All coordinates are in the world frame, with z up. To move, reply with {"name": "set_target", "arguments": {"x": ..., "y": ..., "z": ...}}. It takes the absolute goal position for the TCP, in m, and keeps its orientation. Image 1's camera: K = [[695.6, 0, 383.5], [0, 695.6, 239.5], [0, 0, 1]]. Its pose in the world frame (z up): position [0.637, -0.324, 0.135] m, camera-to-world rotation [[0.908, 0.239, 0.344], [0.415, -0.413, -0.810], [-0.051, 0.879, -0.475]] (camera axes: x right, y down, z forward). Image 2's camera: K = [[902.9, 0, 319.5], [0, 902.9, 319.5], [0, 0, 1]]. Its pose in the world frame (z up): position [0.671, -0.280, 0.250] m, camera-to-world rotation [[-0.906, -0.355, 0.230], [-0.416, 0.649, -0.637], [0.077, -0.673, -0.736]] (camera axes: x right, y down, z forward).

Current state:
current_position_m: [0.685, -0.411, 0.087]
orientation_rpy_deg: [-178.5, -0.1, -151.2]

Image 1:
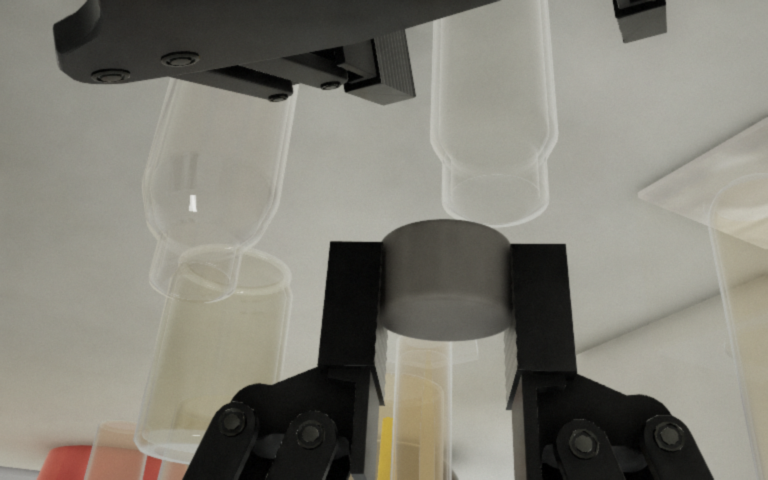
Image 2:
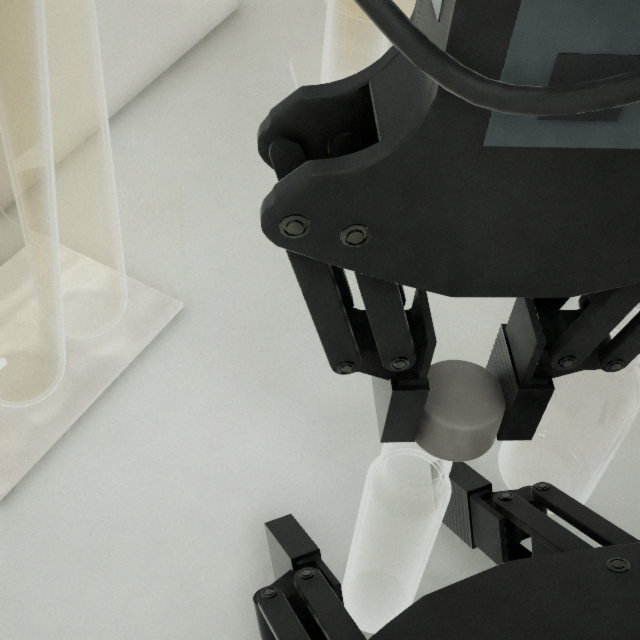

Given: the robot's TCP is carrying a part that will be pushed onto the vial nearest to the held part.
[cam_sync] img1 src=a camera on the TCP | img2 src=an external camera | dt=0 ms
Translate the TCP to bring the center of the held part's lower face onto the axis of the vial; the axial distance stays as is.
{"name": "set_target", "arguments": {"x": 0.690, "y": -0.404, "z": 0.087}}
